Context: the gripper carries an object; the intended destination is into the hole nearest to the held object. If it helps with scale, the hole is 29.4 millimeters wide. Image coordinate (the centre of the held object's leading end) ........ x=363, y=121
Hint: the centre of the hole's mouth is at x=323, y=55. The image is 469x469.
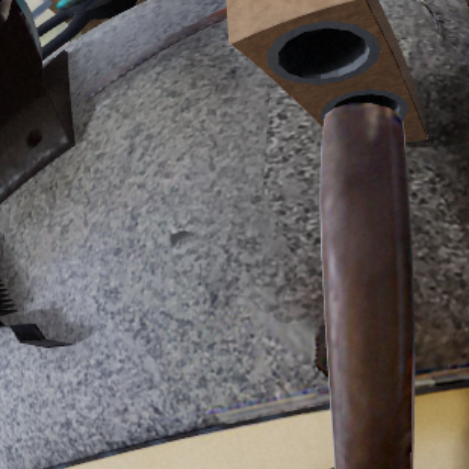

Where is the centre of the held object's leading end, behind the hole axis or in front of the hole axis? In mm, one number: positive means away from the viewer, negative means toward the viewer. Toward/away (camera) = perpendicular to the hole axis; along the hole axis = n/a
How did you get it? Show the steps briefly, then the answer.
Leading end at x=363, y=121, hole at x=323, y=55
Gap along the axis ≈ 25.2 mm
Pushed straight in, it lands at x=352, y=68
Its miss has a component of 16.6 px away from the viewer
Scale that way ≈ 1.64 px/mm
Offset = 16.6 / 1.64 = 10.1 mm
Final answer: 10.1
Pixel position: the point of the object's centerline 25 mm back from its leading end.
x=365, y=183
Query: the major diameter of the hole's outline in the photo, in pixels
91
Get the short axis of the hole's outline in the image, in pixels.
49
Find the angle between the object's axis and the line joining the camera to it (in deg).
58
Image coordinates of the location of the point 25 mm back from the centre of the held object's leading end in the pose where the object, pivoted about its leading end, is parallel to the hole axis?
x=374, y=183
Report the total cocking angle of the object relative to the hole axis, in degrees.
6
